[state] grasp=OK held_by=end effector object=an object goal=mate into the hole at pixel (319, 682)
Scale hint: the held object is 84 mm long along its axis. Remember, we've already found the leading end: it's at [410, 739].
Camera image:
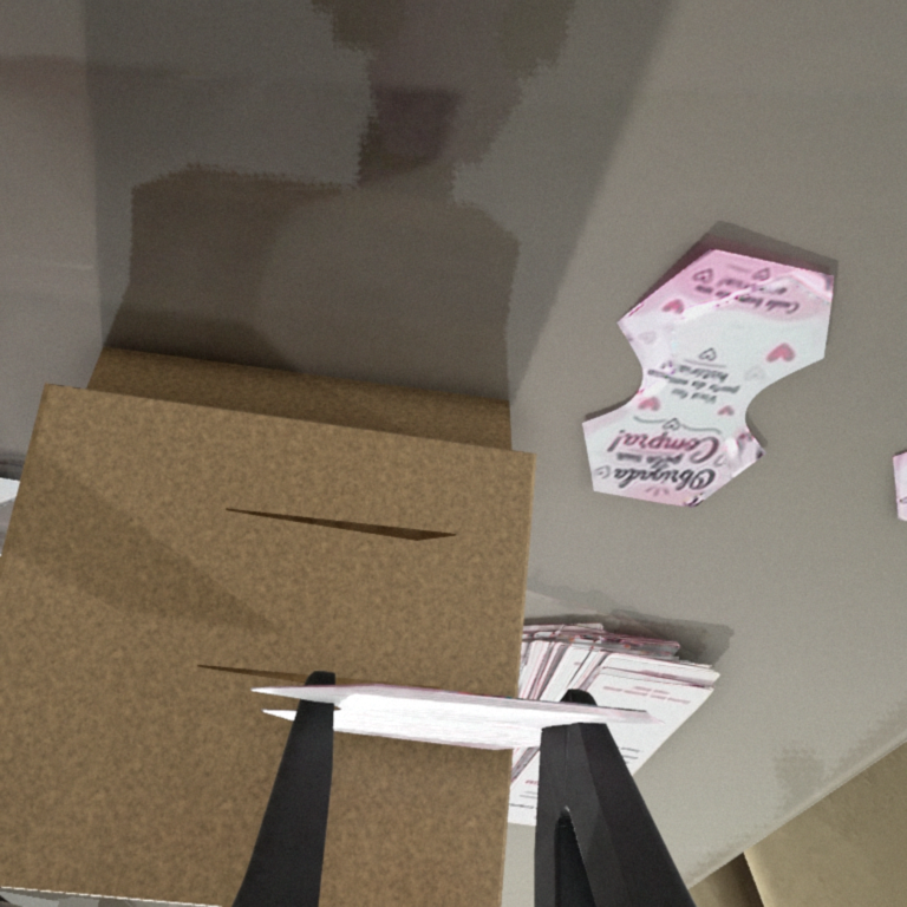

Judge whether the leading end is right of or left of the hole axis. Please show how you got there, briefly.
Leading end at [410, 739], hole at [319, 682]
Gap along the axis ≈ 15.0 mm
Pushed straight in, it lands at [403, 740]
Its miss has a component of 85.1 px right
Scale that way ≈ 5.2 px/mm
Offset = 85.1 / 5.2 = 16.4 mm
=> Right
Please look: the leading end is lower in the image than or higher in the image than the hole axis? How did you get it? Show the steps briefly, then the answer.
Leading end at [410, 739], hole at [319, 682]
Gap along the axis ≈ 15.0 mm
Pushed straight in, it lands at [403, 740]
Its miss has a component of 58.1 px down in the image
Scale that way ≈ 5.36 px/mm
Offset = 58.1 / 5.36 = 10.8 mm
=> Lower
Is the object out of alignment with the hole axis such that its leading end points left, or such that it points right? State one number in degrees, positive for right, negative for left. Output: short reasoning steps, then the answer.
Leading end at [410, 739]
50 mm back along its center line: [455, 719]
If it were straight, that would be at [449, 729]
The difference has a component of 6.0 px right
At about 7.65 px/mm, that's 6.0 / 7.65 = 0.8 mm
Its rear end leans asin(0.8 / 50) = 1° that way, so its leading end points left
=> -1
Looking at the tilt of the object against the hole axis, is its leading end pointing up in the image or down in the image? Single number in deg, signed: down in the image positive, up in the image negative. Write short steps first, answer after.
Leading end at [410, 739]
50 mm back along its center line: [455, 719]
If it were straight, that would be at [449, 729]
The difference has a component of 10.4 px up in the image
At about 8.01 px/mm, that's 10.4 / 8.01 = 1.3 mm
Its rear end leans asin(1.3 / 50) = 1° that way, so its leading end points down in the image
=> 1
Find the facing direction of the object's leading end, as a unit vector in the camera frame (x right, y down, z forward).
[-0.16, 0.33, 0.93]
